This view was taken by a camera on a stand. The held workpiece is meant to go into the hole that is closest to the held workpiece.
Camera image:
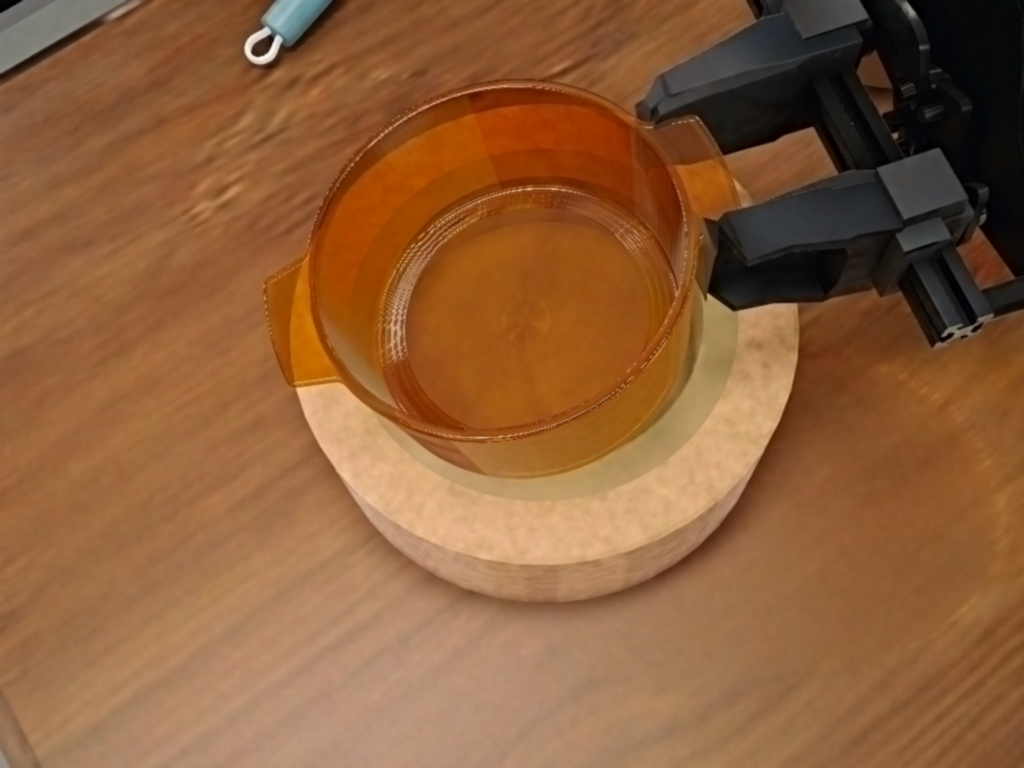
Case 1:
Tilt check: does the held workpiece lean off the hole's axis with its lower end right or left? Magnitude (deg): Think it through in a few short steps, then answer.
Lower end at (527, 324)
30 mm back along its center line: (503, 270)
If it were straight, that would be at (522, 265)
The difference has a component of 19.3 px left
At about 4.6 px/mm, that's 19.3 / 4.6 = 4.2 mm
Its back end leans asin(4.2 / 30) = 8° that way, so its lower end points right
Answer: right, 8°
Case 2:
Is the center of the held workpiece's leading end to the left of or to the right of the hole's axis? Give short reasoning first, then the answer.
Lower end at (527, 324), hole at (541, 313)
Gap along the axis ≈ 14.5 mm
Pushed straight in, it lands at (529, 348)
Its miss has a component of 14.4 px left
Scale that way ≈ 3.9 px/mm
Offset = 14.4 / 3.9 = 3.7 mm
Answer: left
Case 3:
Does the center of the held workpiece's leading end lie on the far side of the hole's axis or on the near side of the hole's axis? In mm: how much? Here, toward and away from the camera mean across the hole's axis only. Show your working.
Lower end at (527, 324), hole at (541, 313)
Gap along the axis ≈ 14.5 mm
Pushed straight in, it lands at (529, 348)
Its miss has a component of 34.5 px to the near side
Scale that way ≈ 3.53 px/mm
Offset = 34.5 / 3.53 = 9.8 mm
Answer: near side, 9.8 mm
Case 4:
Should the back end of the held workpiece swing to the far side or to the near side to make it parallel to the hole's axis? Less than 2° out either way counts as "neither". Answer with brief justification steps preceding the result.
Lower end at (527, 324)
30 mm back along its center line: (503, 270)
If it were straight, that would be at (522, 265)
The difference has a component of 3.0 px to the near side
At about 4.07 px/mm, that's 3.0 / 4.07 = 0.7 mm
Its back end leans asin(0.7 / 30) = 1° that way, so its lower end points to the far side
Answer: neither
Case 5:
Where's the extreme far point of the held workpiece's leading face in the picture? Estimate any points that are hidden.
(517, 184)
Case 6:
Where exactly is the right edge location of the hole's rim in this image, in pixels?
(702, 301)
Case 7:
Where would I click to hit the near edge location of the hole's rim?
(552, 465)
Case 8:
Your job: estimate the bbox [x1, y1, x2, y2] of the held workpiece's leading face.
[372, 183, 690, 479]
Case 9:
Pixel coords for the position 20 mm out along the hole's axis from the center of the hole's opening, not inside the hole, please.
(539, 276)
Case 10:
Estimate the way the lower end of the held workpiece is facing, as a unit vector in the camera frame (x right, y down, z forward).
[0.19, 0.34, 0.92]
